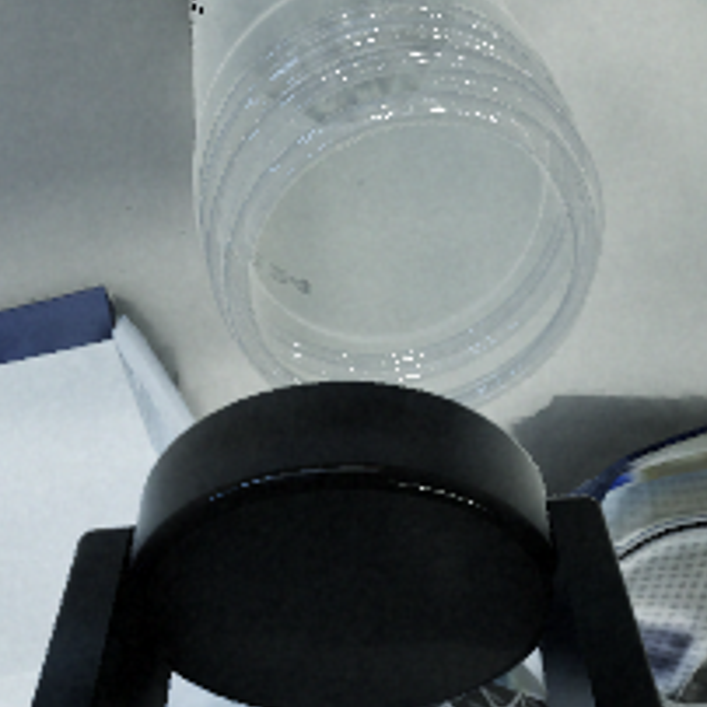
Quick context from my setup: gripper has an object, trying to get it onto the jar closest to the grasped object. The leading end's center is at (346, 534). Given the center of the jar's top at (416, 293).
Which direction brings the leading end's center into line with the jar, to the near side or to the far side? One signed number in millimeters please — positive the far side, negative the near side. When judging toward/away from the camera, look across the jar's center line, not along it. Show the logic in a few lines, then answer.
Leading end at (346, 534), jar at (416, 293)
Gap along the axis ≈ 13.3 mm
Pushed straight on, it lands at (334, 458)
Its miss has a component of 141.7 px to the far side
Scale that way ≈ 6.21 px/mm
Offset = 141.7 / 6.21 = 22.8 mm
Answer: -22.8
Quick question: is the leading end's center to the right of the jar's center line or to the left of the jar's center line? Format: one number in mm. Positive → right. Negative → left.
-14.2
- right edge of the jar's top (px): (603, 251)
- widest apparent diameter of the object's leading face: 407 px
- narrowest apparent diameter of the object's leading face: 261 px
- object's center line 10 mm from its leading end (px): (347, 600)
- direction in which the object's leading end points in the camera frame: [-0.05, -0.79, 0.62]
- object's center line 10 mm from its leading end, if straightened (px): (357, 599)
